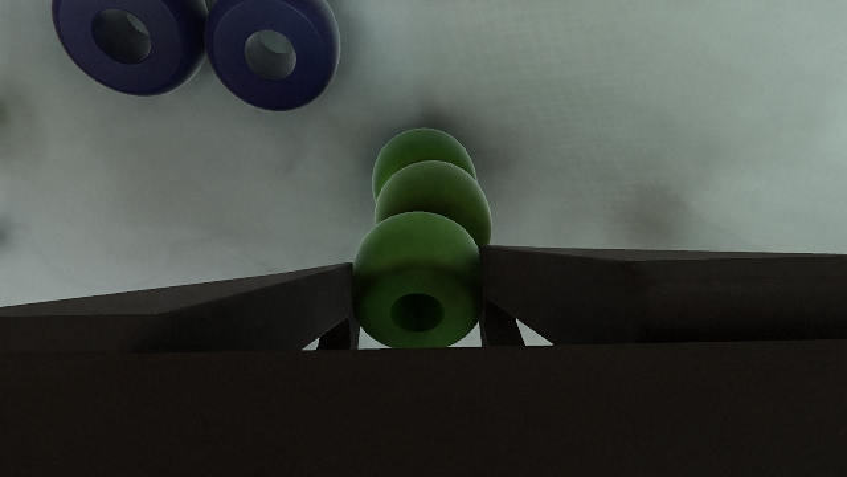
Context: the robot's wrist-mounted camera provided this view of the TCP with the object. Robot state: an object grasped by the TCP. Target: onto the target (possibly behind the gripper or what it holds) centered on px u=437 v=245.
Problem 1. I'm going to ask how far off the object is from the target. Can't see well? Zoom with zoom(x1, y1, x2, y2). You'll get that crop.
zoom(300, 90, 580, 370)
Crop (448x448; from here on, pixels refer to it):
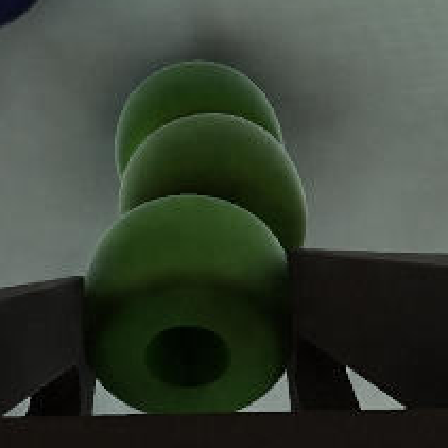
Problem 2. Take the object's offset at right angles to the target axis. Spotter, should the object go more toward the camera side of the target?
No
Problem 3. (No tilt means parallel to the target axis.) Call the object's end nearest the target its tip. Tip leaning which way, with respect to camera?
Away from the camera.
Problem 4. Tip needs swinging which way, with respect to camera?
Toward the camera.
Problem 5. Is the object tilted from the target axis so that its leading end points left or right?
right
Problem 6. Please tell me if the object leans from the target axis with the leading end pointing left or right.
right
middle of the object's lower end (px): (189, 265)
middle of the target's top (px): (219, 248)
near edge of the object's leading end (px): (175, 189)
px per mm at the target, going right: 6.9
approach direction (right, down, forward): [-0.11, -0.61, 0.79]
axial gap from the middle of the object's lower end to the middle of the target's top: 3.5 mm
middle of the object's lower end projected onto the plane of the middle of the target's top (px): (187, 249)
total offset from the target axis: 4.7 mm
